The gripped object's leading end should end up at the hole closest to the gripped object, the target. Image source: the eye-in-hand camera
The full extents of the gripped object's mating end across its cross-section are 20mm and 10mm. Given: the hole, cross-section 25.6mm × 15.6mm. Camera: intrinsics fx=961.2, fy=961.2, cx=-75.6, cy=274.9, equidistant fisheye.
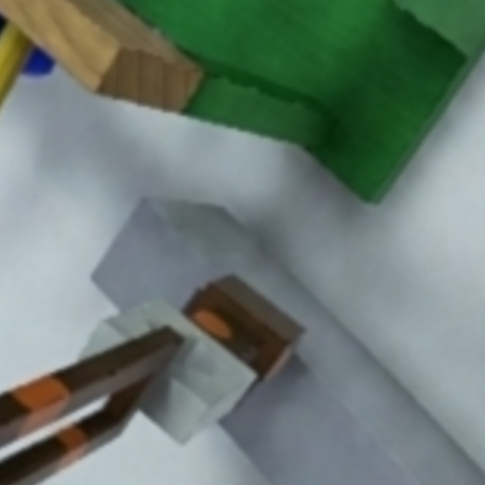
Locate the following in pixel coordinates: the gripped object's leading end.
x=257, y=320
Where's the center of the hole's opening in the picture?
x=215, y=349
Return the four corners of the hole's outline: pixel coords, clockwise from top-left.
x=199, y=285, x=272, y=363, x=231, y=413, x=162, y=336
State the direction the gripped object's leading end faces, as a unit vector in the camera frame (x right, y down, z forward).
[0.60, -0.12, 0.79]
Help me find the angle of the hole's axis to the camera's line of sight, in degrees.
31°
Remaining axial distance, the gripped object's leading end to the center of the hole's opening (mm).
10.0 mm
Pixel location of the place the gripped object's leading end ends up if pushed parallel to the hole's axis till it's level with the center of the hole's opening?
x=279, y=318
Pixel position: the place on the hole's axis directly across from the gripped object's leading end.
x=192, y=351
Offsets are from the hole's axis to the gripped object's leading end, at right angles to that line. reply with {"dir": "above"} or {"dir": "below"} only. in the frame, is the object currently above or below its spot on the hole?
{"dir": "above"}
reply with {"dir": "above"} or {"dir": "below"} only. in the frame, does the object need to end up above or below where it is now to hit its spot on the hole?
{"dir": "below"}
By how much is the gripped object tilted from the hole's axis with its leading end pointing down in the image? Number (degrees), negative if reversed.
-8
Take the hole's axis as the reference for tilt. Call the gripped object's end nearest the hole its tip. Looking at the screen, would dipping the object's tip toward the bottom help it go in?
Yes
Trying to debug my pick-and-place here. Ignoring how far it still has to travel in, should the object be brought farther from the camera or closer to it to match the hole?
Farther
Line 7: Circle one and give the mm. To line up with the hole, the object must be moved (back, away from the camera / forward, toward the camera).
Back, away from the camera, 16.8 mm
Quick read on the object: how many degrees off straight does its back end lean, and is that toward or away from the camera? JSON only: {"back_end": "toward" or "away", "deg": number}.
{"back_end": "toward", "deg": 10}
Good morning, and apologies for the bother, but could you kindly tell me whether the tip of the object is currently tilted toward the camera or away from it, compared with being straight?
Away
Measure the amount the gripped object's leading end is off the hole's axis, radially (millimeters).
17.7 mm
